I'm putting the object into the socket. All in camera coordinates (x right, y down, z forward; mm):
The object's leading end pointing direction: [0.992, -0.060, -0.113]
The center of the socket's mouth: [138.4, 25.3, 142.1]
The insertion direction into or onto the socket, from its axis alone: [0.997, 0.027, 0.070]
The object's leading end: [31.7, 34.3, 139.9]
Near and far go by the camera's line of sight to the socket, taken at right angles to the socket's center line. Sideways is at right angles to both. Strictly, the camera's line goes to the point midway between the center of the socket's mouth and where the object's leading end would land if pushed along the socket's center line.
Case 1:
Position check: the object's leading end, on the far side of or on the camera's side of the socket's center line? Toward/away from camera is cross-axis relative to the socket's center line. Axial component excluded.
far side
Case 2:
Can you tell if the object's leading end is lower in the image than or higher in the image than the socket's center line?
lower
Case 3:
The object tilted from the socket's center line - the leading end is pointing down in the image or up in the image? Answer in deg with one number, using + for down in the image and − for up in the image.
-3
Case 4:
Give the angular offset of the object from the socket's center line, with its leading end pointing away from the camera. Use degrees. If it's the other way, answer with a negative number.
-11
